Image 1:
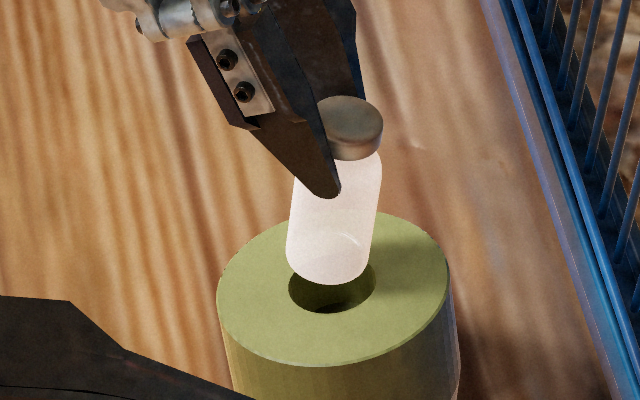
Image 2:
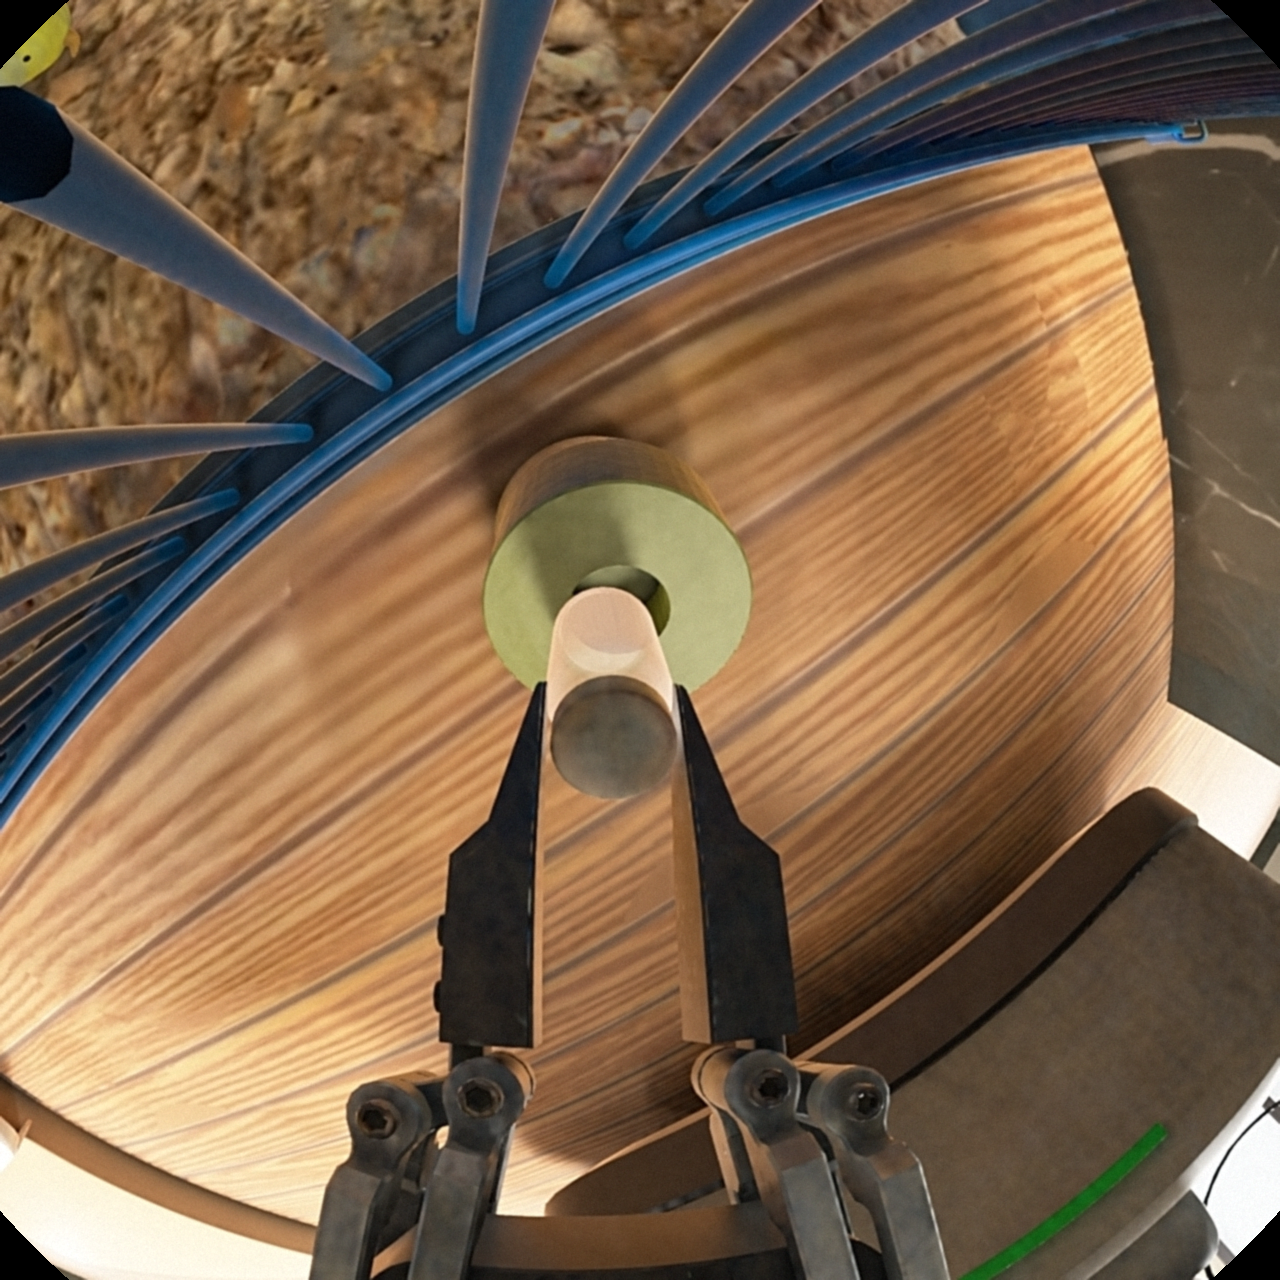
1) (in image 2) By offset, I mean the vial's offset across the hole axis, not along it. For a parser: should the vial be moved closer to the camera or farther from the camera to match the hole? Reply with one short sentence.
It should be moved closer to the camera.
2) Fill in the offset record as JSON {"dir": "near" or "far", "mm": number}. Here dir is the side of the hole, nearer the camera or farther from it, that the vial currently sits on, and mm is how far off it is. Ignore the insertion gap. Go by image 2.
{"dir": "far", "mm": 2}
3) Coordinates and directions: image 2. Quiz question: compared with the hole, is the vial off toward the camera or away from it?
Away from it
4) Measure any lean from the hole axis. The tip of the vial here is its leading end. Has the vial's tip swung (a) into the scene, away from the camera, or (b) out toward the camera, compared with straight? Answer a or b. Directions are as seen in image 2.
a
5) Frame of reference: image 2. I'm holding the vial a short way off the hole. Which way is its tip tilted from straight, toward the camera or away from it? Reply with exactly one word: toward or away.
away
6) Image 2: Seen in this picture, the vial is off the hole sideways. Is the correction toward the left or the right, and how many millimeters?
Toward the right, 4 mm
